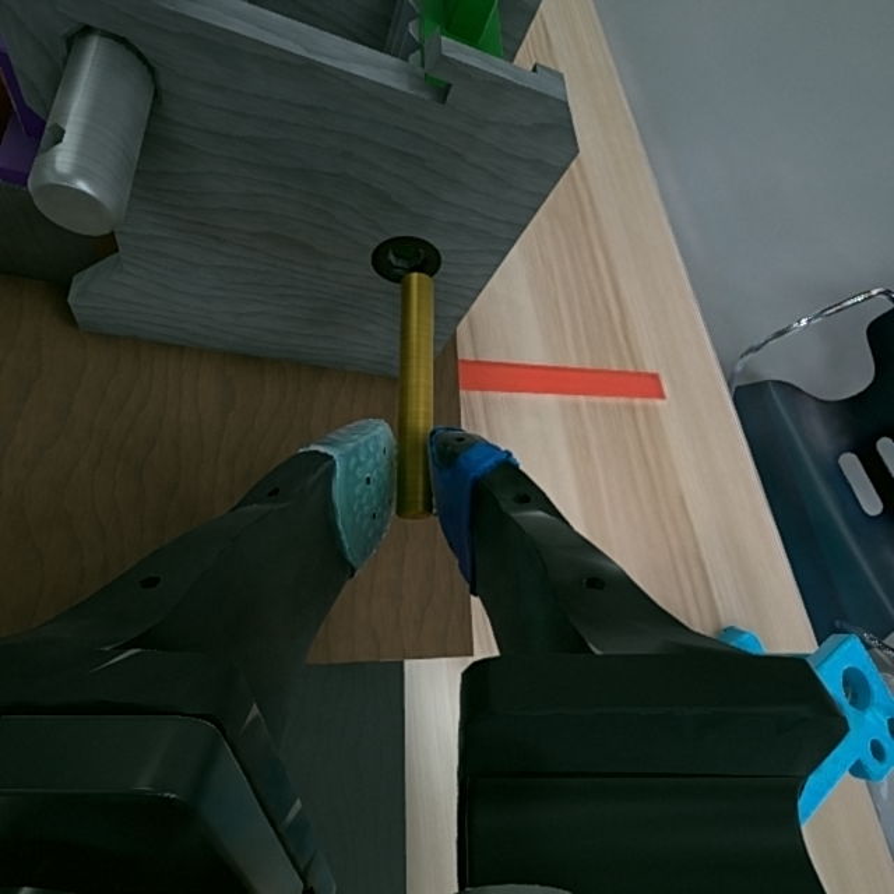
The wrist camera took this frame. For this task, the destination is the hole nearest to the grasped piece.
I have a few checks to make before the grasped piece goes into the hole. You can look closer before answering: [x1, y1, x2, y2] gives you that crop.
[330, 220, 510, 400]
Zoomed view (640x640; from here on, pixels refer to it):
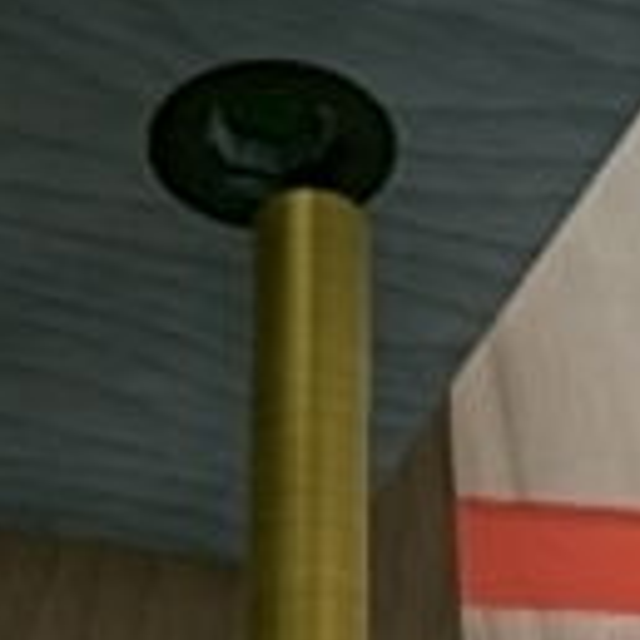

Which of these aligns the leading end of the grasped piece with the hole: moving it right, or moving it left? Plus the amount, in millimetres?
3 mm left

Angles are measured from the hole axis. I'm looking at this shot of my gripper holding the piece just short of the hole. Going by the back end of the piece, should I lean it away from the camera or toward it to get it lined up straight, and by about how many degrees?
Toward the camera, 3°

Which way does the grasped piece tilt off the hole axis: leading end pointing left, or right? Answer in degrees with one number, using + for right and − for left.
0
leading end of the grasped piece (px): (311, 219)
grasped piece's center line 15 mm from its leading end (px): (308, 407)
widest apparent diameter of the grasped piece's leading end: 114 px
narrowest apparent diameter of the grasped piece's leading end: 69 px
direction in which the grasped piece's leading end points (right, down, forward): [-0.01, -0.95, 0.31]
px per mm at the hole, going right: 14.0
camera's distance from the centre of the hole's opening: 14.3 cm
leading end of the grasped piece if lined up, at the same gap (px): (272, 224)
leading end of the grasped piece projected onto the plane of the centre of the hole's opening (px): (311, 142)
